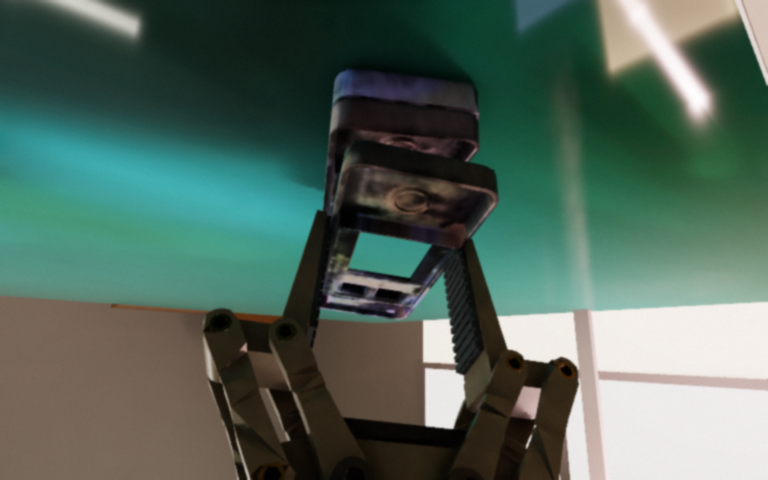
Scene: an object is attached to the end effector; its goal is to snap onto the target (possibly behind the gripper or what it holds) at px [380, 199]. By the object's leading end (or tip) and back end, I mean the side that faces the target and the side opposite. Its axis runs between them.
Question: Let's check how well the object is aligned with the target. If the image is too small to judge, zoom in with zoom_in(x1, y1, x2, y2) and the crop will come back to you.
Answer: zoom_in(290, 50, 630, 390)
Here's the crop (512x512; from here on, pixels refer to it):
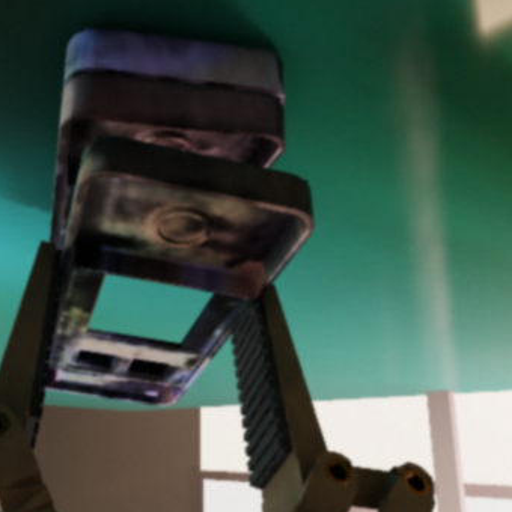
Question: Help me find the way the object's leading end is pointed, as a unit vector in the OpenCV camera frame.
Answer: [0.06, -0.85, 0.53]
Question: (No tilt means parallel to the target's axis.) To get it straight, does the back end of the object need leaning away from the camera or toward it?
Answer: Away from the camera
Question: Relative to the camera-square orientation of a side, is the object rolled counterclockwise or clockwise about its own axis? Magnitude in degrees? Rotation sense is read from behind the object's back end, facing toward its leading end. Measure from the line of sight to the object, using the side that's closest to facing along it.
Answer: 11.1° clockwise
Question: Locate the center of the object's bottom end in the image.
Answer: (143, 291)
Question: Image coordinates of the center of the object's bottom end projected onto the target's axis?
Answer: (135, 294)
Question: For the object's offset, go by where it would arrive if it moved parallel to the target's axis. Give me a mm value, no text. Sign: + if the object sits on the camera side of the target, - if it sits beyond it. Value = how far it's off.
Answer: 4
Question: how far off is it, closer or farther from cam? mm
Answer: closer, 4 mm
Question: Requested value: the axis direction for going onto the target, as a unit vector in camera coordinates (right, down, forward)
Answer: [0.02, -0.97, 0.26]
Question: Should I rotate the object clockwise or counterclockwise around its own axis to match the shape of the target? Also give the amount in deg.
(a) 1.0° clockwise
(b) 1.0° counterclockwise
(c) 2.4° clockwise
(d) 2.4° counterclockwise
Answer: d
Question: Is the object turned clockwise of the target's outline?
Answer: Yes.
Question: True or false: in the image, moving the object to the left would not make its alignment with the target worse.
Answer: True
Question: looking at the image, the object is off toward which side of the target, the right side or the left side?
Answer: the right side
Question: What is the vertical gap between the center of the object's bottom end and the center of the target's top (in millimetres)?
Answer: 24
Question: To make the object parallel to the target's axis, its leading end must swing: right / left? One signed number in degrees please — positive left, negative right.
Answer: 2.8
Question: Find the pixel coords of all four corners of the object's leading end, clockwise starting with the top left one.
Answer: (89, 126), (320, 176), (173, 380), (39, 359)
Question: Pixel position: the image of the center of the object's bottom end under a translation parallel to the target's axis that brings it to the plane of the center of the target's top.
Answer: (145, 220)
